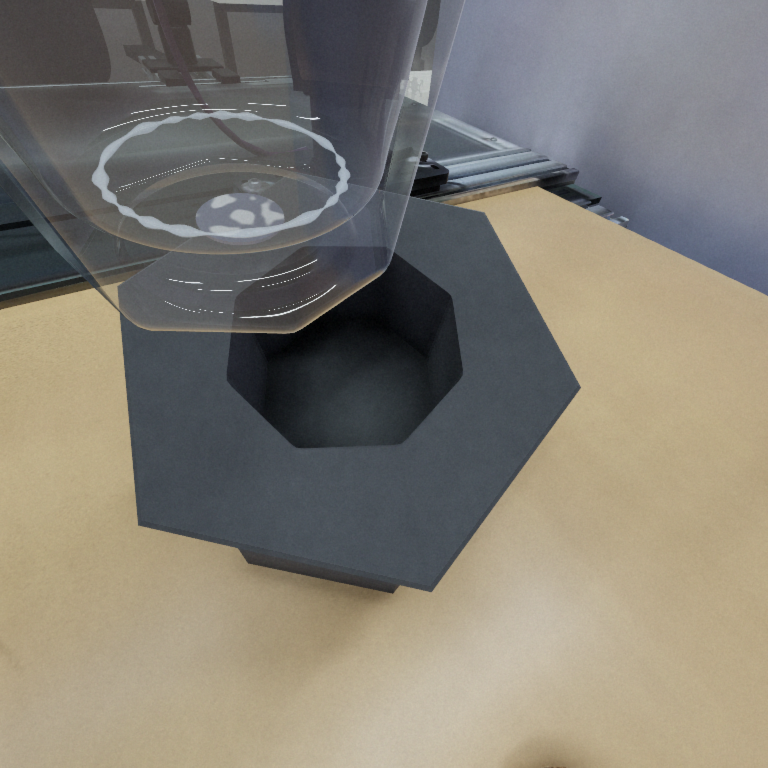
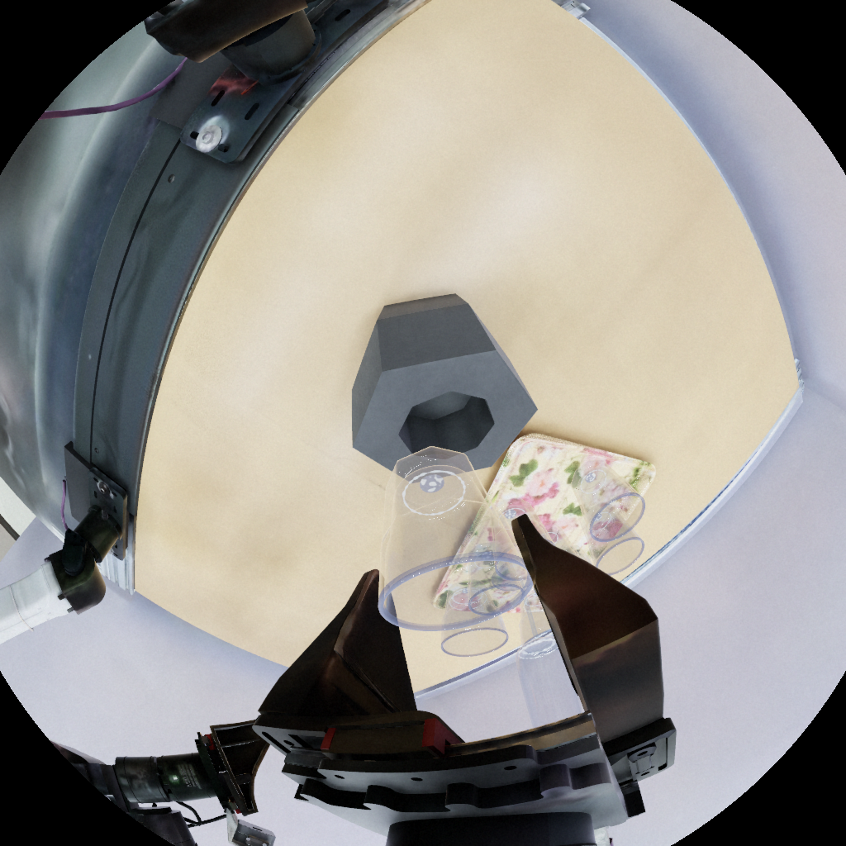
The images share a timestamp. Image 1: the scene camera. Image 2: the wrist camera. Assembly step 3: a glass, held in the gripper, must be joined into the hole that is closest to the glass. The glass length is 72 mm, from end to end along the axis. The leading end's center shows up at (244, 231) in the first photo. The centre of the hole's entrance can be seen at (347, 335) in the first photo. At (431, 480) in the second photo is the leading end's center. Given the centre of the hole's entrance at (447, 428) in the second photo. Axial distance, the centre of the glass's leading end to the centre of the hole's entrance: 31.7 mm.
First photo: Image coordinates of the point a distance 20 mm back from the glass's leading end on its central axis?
(212, 81)
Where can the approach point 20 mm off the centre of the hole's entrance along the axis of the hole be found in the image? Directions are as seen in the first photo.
(344, 283)
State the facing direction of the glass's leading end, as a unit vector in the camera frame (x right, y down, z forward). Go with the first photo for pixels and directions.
[-0.12, 0.56, 0.82]
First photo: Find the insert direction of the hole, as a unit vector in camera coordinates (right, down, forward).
[-0.07, 0.38, 0.92]
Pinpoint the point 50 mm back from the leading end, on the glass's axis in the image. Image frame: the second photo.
(448, 557)
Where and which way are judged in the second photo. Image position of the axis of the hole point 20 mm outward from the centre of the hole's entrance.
(455, 454)
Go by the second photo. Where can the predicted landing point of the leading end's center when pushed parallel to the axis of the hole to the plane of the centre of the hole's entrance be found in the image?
(422, 437)
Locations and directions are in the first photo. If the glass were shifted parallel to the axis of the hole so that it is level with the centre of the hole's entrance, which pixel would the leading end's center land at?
(280, 330)
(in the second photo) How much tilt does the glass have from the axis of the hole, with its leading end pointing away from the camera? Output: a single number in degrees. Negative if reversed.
12
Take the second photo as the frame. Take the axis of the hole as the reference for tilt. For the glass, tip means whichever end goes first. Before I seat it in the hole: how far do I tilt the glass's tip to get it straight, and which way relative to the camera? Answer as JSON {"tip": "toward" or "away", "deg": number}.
{"tip": "toward", "deg": 12}
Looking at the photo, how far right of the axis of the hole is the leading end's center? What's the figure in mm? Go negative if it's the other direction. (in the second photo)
-16.0
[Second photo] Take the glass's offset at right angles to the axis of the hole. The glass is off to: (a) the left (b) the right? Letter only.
a
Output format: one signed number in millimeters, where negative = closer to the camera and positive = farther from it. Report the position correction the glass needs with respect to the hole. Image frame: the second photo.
-1.7
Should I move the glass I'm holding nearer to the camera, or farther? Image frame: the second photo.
I should move it nearer.
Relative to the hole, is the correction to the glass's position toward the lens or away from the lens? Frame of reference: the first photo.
Toward the lens
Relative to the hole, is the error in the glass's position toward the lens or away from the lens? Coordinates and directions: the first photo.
Away from the lens
